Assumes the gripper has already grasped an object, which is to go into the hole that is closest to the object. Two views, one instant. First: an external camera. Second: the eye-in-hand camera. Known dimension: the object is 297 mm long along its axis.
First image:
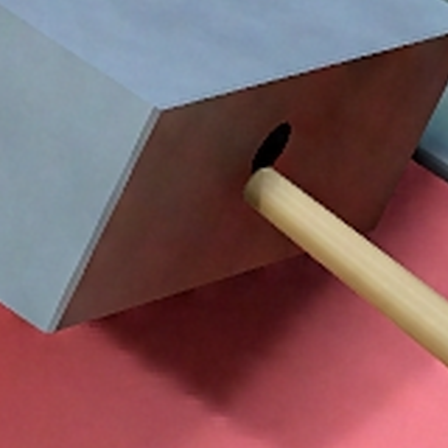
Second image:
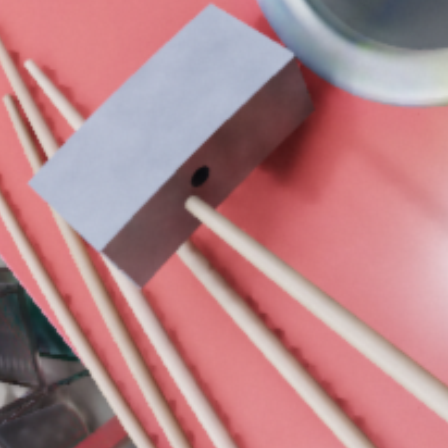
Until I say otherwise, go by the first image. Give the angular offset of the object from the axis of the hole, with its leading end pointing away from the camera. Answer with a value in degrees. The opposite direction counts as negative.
-4
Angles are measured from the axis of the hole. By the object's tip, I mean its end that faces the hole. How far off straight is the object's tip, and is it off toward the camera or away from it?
4°, toward the camera
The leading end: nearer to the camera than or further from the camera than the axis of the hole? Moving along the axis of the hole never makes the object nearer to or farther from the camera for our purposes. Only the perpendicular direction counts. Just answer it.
nearer
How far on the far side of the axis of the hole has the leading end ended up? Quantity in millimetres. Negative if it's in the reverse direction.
-5.6
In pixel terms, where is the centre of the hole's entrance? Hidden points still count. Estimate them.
[271, 149]
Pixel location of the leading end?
[253, 180]
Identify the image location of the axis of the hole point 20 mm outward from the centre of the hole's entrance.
[429, 253]
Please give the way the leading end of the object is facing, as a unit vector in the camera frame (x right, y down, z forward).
[-0.76, -0.60, 0.27]
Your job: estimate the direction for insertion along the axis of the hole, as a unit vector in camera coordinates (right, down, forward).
[-0.79, -0.52, 0.33]
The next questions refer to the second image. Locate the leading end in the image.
[190, 201]
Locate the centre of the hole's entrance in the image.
[200, 176]
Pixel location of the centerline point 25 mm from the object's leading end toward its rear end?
[257, 254]
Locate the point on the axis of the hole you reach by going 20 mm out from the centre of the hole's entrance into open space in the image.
[250, 216]
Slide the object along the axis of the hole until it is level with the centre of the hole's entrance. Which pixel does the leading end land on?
[184, 196]
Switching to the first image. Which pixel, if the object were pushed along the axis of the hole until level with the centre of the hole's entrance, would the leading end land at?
[235, 169]
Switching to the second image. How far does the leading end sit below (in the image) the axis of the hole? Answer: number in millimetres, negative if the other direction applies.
+6.7
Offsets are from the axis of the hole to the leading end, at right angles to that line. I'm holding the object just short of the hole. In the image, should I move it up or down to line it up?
up
